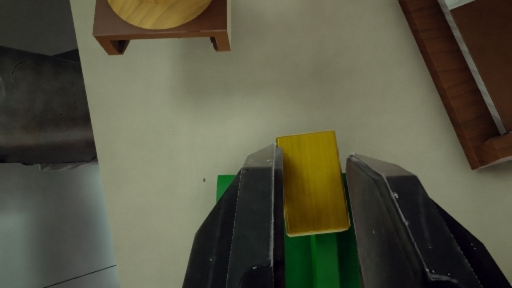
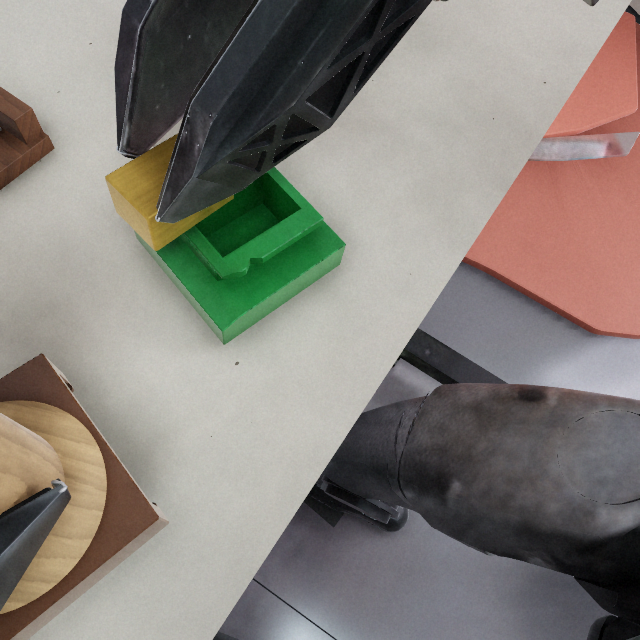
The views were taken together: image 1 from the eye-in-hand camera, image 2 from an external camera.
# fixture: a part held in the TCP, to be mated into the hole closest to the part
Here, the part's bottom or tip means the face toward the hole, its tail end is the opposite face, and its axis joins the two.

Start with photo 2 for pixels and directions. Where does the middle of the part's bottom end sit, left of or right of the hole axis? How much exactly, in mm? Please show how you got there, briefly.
Bottom at (177, 205), hole at (244, 211)
Gap along the axis ≈ 8.1 mm
Pushed straight in, it lands at (180, 223)
Its miss has a component of 64.4 px left
Scale that way ≈ 3.68 px/mm
Offset = 64.4 / 3.68 = 17.5 mm
Answer: Left, 17.5 mm

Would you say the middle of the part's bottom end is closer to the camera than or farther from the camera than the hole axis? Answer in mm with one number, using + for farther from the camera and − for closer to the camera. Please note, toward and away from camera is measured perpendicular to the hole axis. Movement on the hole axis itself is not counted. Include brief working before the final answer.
Bottom at (177, 205), hole at (244, 211)
Gap along the axis ≈ 8.1 mm
Pushed straight in, it lands at (180, 223)
Its miss has a component of 7.6 px closer to the camera
Scale that way ≈ 3.01 px/mm
Offset = 7.6 / 3.01 = 2.5 mm
Answer: -2.5

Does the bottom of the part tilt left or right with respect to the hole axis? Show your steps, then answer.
Bottom at (177, 205)
10 mm back along its center line: (173, 180)
If it were straight, that would be at (171, 179)
The difference has a component of 1.2 px right
At about 4.27 px/mm, that's 1.2 / 4.27 = 0.3 mm
Its tail end leans asin(0.3 / 10) = 2° that way, so its bottom points left
Answer: Left

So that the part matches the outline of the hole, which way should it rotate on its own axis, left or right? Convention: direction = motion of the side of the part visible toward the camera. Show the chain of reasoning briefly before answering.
Across its bottom, its midline runs from (135, 232) to (215, 179)
Matched to the hole, that would run from (132, 229) to (218, 182)
So it's rolled about 5° right
Answer: Left
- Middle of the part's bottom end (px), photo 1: (308, 188)
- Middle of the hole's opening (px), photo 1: (286, 247)
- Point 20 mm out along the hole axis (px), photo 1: (288, 245)
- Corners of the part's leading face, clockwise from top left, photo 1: (276, 148), (329, 142), (343, 231), (286, 237)
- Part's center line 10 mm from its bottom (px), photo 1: (310, 183)
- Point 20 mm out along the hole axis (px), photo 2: (243, 162)
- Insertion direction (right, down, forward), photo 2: [-0.12, 0.42, 0.90]
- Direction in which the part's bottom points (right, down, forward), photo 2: [-0.15, 0.41, 0.90]
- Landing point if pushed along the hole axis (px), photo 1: (306, 192)
